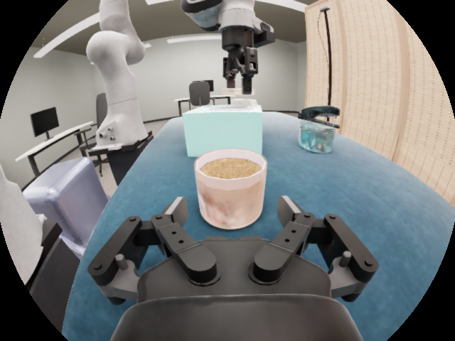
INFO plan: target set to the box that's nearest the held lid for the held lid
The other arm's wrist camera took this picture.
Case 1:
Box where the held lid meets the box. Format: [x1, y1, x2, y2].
[150, 10, 310, 170]
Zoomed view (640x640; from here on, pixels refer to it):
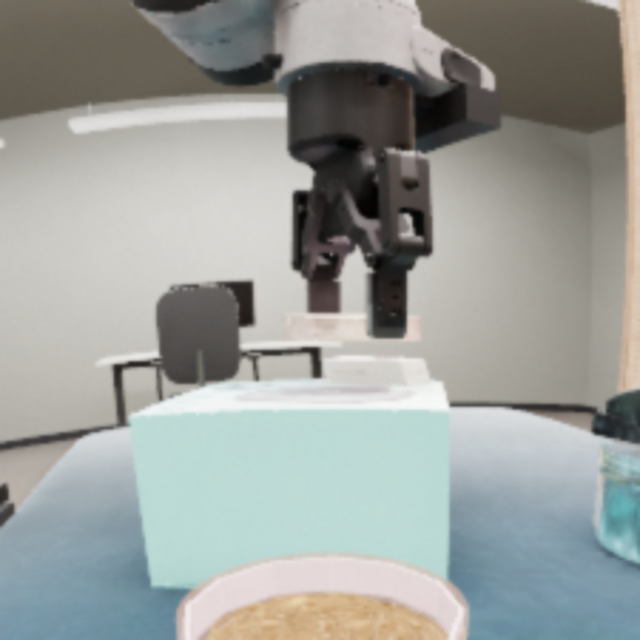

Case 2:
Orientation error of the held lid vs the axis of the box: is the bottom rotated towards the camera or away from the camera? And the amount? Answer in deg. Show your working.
If it were straight, the held lid would be seen about 89° from end-on
It's seen about 89° from end-on
Its back end leans 89 - 89 = 0°
Final answer: 0°

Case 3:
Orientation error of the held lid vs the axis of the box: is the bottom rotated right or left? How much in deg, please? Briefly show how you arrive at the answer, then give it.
Bottom at x=352, y=338
10 mm back along its center line: x=352, y=322
If it were straight, that would be at x=351, y=322
The difference has a component of 0.4 px right
At about 1.65 px/mm, that's 0.4 / 1.65 = 0.2 mm
Its back end leans asin(0.2 / 10) = 1° that way, so its bottom points left
Final answer: left, 1°
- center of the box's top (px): x=308, y=389
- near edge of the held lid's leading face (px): x=354, y=340
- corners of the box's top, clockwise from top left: x=127, y=414, x=220, y=381, x=441, y=379, x=449, y=408
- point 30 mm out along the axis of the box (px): x=307, y=340
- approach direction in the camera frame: [0.03, 0.88, 0.47]
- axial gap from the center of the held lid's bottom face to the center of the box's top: 30.4 mm
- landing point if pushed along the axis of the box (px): x=353, y=386
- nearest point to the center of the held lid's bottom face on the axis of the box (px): x=307, y=340
